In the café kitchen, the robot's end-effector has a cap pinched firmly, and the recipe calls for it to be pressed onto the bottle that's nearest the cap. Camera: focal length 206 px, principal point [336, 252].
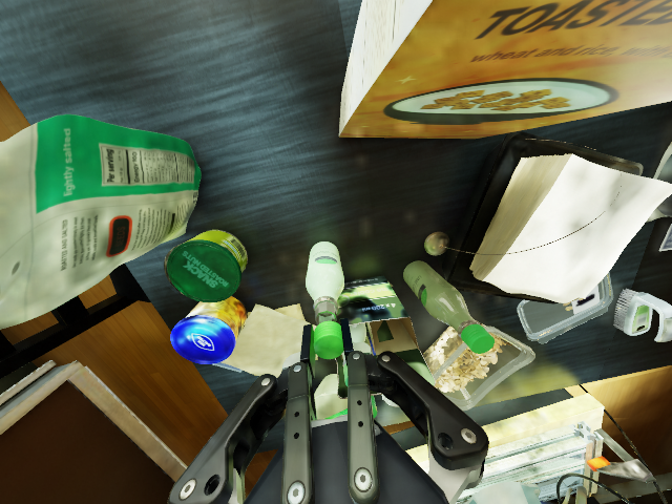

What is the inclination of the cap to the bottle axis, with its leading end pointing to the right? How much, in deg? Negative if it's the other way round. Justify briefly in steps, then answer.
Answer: Leading end at [328, 331]
10 mm back along its center line: [329, 340]
If it were straight, that would be at [329, 340]
The difference has a component of 0.1 px to the left
At about 1.21 px/mm, that's 0.1 / 1.21 = 0.1 mm
Its tail end leans asin(0.1 / 10) = 1° that way, so its leading end points to the right
=> +1

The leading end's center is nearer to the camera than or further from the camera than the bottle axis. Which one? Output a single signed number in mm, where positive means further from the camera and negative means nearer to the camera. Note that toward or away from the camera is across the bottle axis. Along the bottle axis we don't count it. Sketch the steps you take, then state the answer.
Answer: Leading end at [328, 331], bottle at [326, 319]
Gap along the axis ≈ 13.5 mm
Pushed straight on, it lands at [328, 321]
Its miss has a component of 1.9 px further from the camera
Scale that way ≈ 0.87 px/mm
Offset = 1.9 / 0.87 = 2.2 mm
=> +2.2

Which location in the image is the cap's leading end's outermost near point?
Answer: [328, 319]

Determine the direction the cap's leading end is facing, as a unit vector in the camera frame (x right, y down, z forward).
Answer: [-0.06, -0.34, 0.94]

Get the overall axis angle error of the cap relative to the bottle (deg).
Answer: 1
